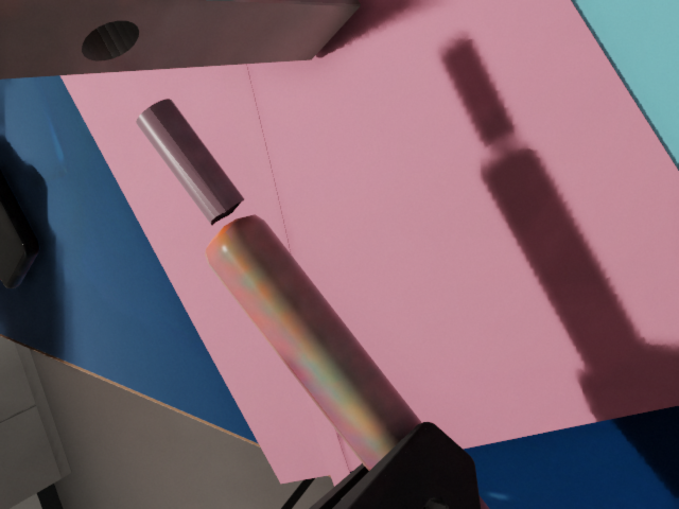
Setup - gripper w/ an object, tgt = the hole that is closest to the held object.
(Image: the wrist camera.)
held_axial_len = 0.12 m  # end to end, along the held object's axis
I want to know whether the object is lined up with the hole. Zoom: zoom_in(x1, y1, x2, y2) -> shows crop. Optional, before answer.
zoom_in(0, 0, 350, 350)
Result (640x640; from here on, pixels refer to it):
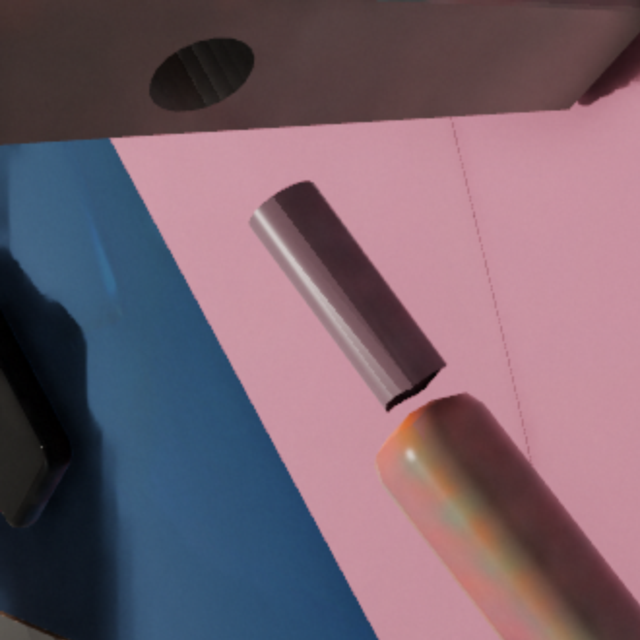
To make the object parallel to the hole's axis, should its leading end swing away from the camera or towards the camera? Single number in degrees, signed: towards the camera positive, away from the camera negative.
-5
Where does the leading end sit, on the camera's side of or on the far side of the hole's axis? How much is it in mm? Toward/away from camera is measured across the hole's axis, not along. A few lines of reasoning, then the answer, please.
Leading end at [281, 203], hole at [202, 75]
Gap along the axis ≈ 13.5 mm
Pushed straight in, it lands at [226, 105]
Its miss has a component of 36.7 px away from the camera
Scale that way ≈ 4.99 px/mm
Offset = 36.7 / 4.99 = 7.4 mm
Final answer: far side, 7.4 mm
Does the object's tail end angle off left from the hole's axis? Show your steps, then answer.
Leading end at [281, 203]
50 mm back along its center line: [548, 550]
If it were straight, that would be at [493, 587]
The difference has a component of 66.8 px right
At about 8.96 px/mm, that's 66.8 / 8.96 = 7.5 mm
Its tail end leans asin(7.5 / 50) = 9° that way, so its leading end points left
Final answer: no
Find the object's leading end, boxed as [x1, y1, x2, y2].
[248, 178, 313, 228]
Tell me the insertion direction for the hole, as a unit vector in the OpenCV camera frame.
[-0.50, -0.86, 0.09]
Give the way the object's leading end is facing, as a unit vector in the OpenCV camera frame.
[-0.61, -0.79, -0.01]
